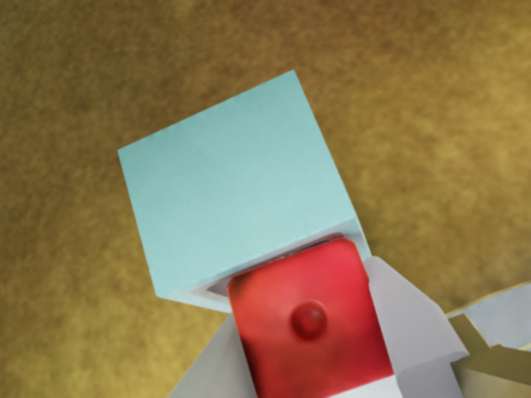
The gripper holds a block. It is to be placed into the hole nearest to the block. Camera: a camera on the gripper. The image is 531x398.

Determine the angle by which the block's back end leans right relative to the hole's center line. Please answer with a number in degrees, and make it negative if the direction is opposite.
-1
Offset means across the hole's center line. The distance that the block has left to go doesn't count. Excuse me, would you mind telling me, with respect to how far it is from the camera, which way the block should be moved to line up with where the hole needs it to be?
Farther from the camera
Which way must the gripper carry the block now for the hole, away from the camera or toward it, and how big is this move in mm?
Away from the camera, 4.6 mm.
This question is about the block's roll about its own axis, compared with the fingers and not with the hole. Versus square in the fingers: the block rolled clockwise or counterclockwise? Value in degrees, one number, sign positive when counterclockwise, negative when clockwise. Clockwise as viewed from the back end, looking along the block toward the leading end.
-5
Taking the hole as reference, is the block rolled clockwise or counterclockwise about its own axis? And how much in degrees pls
5 degrees clockwise
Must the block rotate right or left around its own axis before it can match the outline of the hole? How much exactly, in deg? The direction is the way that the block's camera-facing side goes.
5 degrees left
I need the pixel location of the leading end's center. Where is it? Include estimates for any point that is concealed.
(293, 267)
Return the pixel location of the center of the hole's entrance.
(280, 274)
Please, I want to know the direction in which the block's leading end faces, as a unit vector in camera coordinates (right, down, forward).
[-0.30, -0.89, 0.35]
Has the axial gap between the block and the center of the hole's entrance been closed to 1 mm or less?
yes
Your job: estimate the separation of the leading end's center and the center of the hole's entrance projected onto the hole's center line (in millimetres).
0.5
